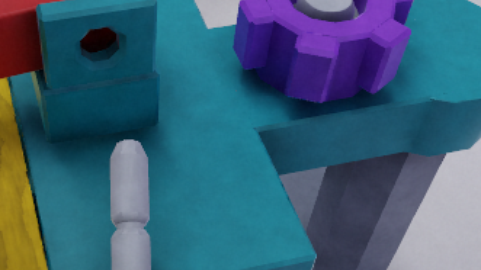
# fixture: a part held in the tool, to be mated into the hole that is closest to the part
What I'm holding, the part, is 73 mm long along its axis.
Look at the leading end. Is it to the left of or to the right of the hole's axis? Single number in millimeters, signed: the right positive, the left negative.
0
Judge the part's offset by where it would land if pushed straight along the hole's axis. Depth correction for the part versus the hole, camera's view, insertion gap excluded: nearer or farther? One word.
farther
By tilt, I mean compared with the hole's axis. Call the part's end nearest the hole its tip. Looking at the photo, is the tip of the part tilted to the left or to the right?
To the right.
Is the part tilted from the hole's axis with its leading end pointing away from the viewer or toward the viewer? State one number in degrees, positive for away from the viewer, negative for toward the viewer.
-18
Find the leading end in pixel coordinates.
(128, 143)
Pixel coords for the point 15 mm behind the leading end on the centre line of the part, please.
(130, 210)
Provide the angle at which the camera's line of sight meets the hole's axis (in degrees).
40
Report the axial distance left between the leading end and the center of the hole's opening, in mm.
33
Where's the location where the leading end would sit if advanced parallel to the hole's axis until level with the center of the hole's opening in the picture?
(98, 45)
